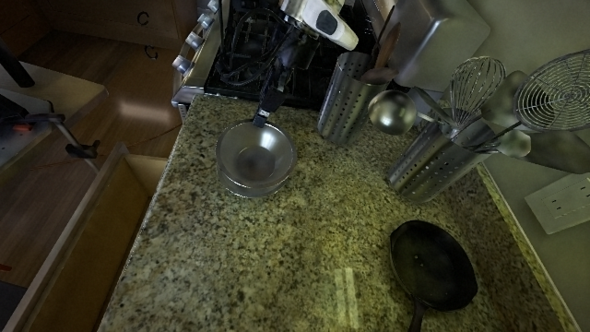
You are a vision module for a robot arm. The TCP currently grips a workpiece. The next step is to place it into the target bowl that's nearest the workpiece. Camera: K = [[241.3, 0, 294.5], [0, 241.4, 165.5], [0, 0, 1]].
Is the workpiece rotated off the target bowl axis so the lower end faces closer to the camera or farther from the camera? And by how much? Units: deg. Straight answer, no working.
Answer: farther, 9 degrees
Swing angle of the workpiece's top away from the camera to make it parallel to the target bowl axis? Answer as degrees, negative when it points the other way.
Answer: 9
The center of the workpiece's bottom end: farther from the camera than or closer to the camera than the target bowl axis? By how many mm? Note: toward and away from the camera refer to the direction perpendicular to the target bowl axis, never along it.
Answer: Can't tell exactly from this view: somewhere between 3.0 mm closer and 8.0 mm farther. A closer look or another angle would help.
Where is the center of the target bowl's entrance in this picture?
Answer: (254,165)
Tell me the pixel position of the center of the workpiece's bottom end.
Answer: (255,163)
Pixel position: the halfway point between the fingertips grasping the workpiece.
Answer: (257,124)
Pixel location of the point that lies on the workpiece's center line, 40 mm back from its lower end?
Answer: (257,153)
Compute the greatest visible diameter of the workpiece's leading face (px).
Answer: 40 px
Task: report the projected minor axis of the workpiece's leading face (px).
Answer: 34 px
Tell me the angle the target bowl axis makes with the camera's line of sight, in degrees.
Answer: 36 degrees
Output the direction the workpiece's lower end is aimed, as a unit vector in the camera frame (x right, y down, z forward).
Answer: [-0.22, 0.45, 0.86]
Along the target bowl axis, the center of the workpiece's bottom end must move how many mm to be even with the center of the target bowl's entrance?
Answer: Can't tell exactly at this size: roughly 0 to 36 mm. A closer look would help.
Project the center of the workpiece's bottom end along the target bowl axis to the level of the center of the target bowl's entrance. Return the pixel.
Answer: (255,165)
